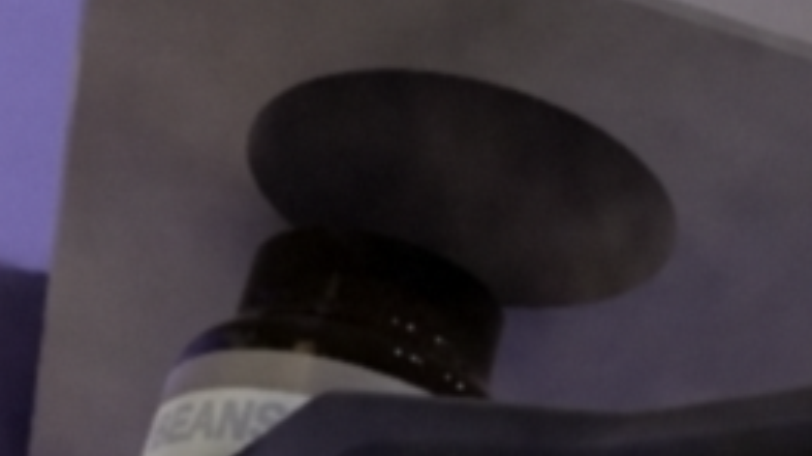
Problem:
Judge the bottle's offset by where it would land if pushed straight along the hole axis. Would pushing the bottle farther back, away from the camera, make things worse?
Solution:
Yes
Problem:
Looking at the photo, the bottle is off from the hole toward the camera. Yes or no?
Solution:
No
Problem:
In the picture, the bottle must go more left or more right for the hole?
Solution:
More right
